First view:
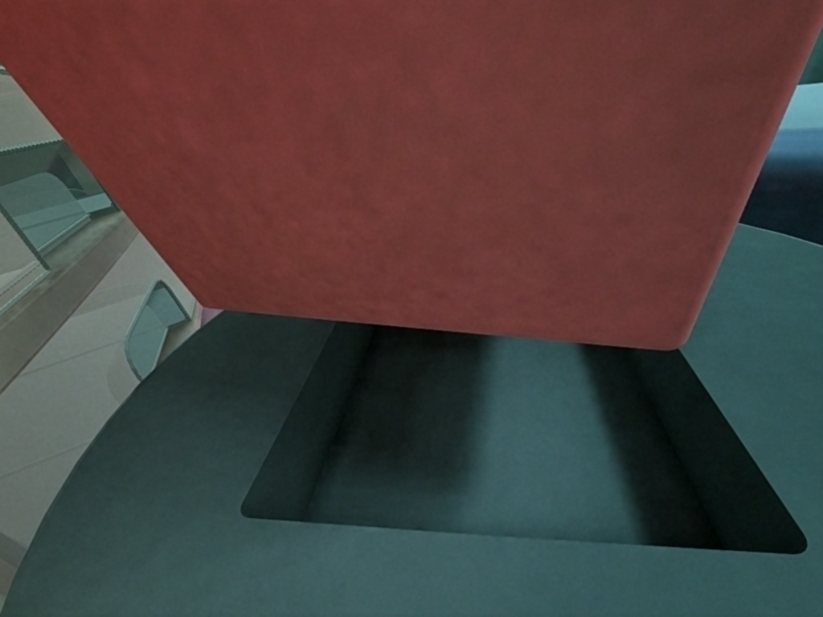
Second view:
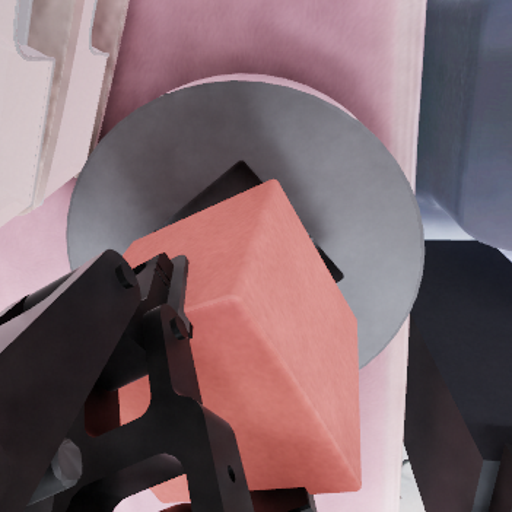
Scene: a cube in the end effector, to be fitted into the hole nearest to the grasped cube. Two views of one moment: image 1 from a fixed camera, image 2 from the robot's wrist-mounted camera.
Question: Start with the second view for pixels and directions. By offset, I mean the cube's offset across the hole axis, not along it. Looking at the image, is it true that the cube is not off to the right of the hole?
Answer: No
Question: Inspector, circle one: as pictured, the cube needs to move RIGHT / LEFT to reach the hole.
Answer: Left
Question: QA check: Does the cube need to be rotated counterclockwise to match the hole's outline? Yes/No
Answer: Yes
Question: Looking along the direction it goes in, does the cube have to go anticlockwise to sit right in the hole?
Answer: Yes
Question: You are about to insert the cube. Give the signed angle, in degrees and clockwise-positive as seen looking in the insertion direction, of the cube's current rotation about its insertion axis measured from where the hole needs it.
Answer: +11°
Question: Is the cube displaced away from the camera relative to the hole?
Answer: No
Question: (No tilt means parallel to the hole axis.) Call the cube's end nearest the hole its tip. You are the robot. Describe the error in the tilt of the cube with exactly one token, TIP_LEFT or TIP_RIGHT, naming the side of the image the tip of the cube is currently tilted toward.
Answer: TIP_RIGHT
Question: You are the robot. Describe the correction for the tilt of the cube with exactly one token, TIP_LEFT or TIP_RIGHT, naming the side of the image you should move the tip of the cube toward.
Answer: TIP_LEFT
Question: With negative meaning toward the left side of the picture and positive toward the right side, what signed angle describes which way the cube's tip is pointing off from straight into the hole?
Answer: +6°
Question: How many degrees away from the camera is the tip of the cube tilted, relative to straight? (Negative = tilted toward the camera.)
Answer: -8°
